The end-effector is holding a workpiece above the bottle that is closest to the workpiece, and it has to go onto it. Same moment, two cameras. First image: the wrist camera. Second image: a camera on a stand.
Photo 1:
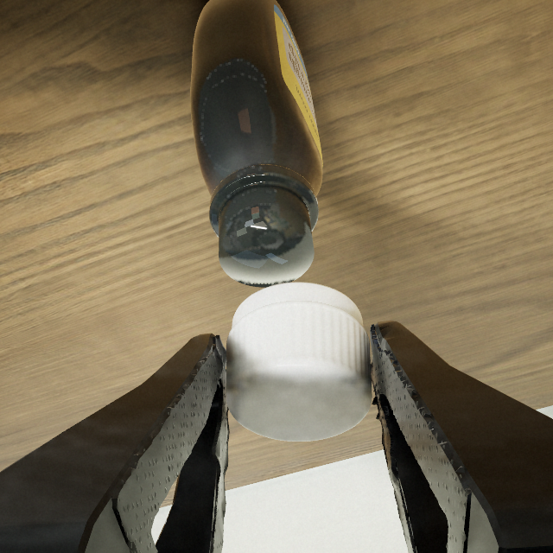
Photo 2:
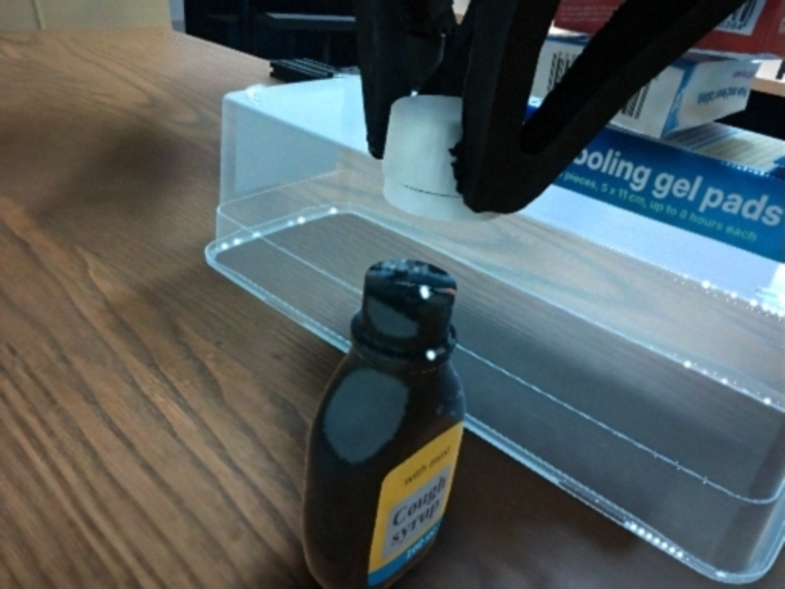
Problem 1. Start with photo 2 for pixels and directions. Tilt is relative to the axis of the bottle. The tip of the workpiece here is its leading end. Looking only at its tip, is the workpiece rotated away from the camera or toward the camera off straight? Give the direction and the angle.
Toward the camera, 4°
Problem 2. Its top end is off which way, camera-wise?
Away from the camera.
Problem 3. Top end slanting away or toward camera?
away
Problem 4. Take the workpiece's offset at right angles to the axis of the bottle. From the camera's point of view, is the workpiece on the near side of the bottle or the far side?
The near side.
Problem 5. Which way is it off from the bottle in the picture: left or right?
Right
